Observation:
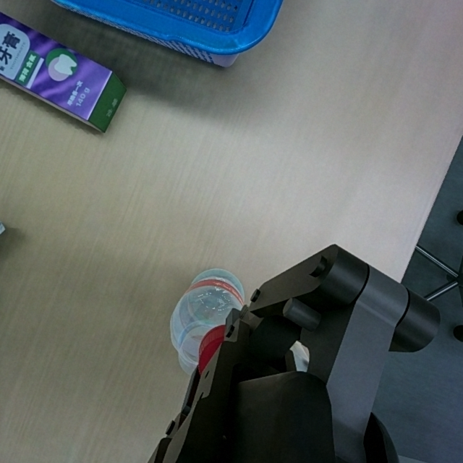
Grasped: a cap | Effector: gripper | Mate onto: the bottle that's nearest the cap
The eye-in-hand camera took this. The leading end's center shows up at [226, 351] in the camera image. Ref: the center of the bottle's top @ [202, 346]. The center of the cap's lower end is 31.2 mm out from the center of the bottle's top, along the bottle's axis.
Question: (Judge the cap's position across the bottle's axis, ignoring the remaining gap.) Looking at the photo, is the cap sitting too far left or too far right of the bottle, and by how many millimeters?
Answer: Too far right, 14.1 mm
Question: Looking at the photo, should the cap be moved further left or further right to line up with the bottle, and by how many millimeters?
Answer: Further left, 14.1 mm
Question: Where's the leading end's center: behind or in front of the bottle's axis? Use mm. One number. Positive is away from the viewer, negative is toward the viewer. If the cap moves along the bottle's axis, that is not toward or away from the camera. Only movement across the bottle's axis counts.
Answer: -12.8
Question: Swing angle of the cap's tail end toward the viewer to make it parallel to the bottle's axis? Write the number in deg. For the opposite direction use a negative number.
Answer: +1.5
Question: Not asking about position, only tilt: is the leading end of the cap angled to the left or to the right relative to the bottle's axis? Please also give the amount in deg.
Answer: 4.4° left
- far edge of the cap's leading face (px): [222, 378]
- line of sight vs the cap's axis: 25.5°
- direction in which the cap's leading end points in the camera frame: [-0.06, -0.06, 1.00]
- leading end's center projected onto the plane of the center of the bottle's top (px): [228, 330]
